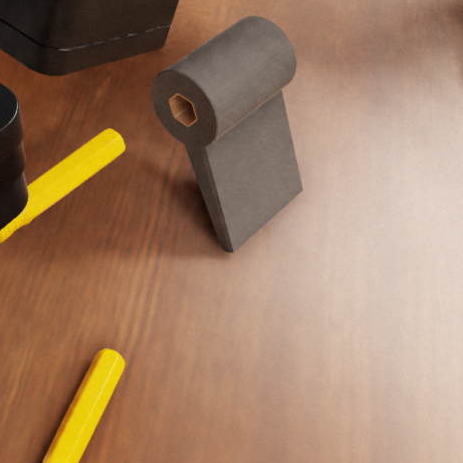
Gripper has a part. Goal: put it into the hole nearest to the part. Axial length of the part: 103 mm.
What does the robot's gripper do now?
Shift the part 5 mm toward the bottom of the picture and 2 mm nearer to the camera. Then slide it straight in.
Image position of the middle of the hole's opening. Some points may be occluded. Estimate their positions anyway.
(182, 110)
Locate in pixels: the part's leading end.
(117, 138)
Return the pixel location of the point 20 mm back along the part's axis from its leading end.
(72, 171)
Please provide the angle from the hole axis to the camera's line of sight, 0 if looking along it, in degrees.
53
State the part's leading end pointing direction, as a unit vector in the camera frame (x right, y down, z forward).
[0.68, -0.52, 0.52]
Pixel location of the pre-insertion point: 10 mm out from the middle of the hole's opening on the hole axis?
(163, 124)
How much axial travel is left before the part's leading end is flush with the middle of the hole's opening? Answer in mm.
26 mm
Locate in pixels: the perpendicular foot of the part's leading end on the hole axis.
(128, 149)
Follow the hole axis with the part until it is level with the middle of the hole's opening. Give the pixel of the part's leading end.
(172, 100)
